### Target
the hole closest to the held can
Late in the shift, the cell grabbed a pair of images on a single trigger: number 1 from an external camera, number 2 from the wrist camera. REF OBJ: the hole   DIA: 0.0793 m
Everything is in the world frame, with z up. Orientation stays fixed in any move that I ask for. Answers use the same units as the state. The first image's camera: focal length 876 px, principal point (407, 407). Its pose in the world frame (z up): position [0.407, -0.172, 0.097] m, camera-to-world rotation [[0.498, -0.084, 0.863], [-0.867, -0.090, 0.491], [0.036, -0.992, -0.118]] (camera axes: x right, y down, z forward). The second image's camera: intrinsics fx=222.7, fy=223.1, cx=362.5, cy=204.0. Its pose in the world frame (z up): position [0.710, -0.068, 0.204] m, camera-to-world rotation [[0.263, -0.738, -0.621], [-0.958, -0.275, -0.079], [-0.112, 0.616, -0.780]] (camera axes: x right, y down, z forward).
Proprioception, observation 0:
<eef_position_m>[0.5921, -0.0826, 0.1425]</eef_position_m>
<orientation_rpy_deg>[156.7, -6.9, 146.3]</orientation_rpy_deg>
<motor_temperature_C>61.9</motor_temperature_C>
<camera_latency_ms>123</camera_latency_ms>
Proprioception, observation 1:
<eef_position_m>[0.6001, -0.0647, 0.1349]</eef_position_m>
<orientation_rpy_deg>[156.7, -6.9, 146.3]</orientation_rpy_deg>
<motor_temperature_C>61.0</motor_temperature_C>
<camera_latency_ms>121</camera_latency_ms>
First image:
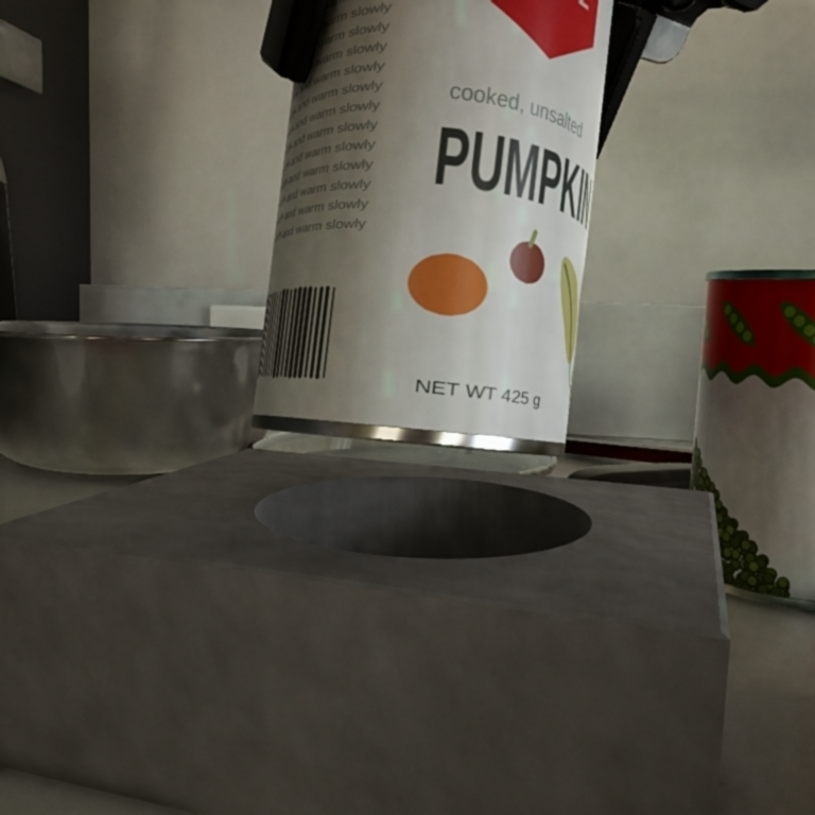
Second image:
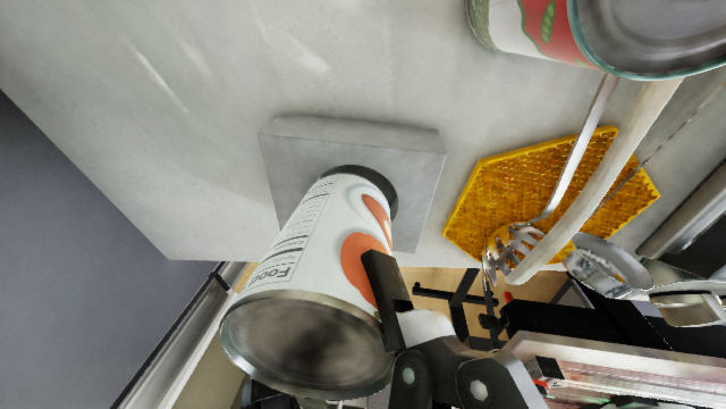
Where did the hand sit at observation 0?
[0.5921, -0.0826, 0.1425]
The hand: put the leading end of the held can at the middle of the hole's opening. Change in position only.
[0.0001, -0.0048, -0.0150]
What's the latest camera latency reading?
121 ms
